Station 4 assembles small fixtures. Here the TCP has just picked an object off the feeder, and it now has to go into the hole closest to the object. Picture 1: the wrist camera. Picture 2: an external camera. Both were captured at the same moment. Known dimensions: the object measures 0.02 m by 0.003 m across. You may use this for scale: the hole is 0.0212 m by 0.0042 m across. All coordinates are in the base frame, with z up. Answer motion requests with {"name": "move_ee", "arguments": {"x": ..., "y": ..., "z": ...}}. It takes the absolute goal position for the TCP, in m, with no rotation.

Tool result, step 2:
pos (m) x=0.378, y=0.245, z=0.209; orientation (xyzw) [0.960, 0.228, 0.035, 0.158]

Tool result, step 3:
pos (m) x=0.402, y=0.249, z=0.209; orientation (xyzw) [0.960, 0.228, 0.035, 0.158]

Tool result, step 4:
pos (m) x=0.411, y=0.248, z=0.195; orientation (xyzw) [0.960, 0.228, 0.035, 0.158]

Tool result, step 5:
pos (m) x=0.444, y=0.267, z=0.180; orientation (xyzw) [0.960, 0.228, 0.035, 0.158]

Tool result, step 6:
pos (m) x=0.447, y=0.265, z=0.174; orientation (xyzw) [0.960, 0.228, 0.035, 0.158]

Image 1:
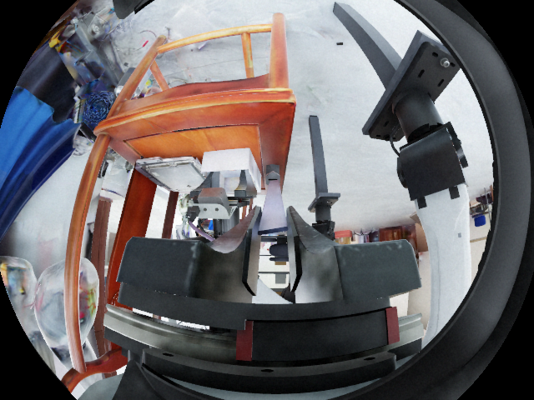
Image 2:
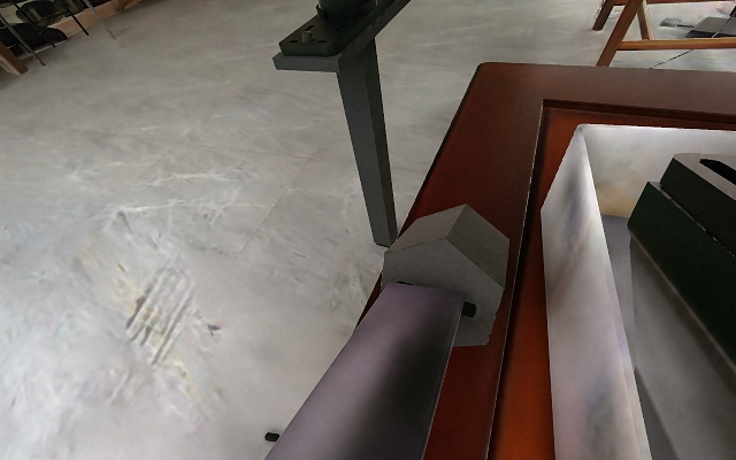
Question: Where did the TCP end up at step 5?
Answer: x=0.444, y=0.267, z=0.180
